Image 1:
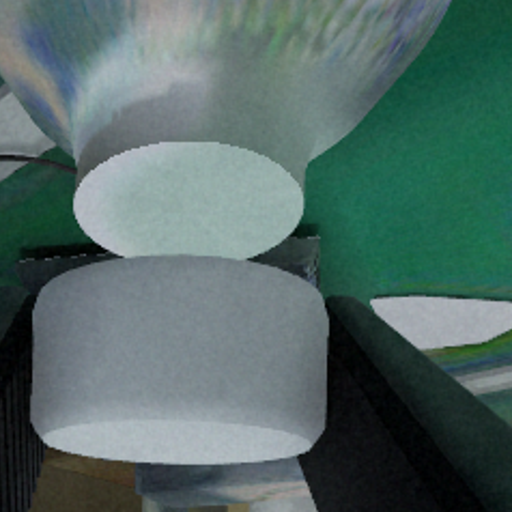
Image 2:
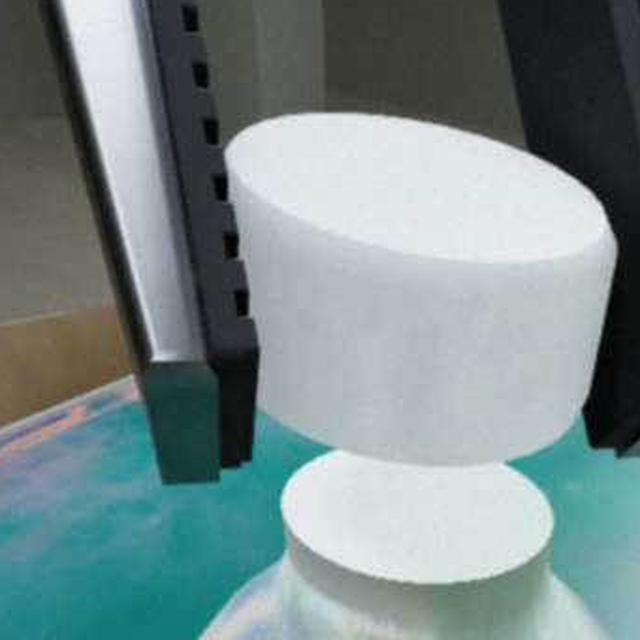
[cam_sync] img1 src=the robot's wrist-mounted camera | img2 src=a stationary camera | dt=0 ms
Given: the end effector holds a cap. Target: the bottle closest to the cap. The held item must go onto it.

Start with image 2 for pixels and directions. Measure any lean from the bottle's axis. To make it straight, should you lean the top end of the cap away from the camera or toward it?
away
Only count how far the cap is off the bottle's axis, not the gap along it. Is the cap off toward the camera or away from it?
away
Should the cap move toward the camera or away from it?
toward
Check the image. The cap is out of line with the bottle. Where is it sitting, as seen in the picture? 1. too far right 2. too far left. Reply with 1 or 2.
2
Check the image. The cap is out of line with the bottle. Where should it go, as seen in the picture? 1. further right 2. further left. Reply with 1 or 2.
1
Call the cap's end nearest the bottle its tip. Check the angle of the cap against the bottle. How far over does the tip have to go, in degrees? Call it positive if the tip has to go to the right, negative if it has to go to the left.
+2°
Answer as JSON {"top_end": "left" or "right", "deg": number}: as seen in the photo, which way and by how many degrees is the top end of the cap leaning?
{"top_end": "right", "deg": 2}
